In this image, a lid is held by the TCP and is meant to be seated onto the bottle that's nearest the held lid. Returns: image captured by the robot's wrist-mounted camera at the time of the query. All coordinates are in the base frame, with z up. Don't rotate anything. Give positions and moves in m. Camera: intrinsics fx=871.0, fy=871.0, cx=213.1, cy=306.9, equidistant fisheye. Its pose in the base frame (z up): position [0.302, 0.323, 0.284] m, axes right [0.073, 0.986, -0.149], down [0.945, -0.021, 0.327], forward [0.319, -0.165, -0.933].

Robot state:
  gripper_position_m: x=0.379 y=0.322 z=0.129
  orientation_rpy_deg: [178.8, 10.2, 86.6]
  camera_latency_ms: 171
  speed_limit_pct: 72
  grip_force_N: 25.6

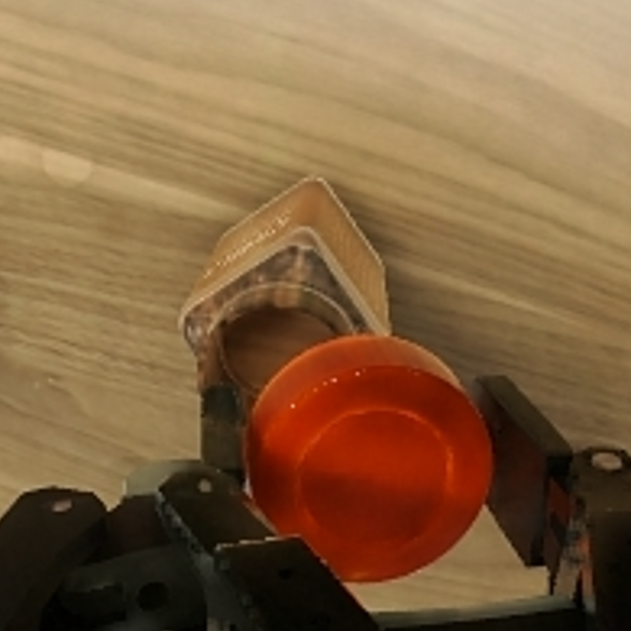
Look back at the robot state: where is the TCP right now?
x=0.379 y=0.322 z=0.129
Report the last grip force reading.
25.6 N
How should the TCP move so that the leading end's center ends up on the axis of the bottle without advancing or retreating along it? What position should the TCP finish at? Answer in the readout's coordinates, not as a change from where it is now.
x=0.379 y=0.303 z=0.129
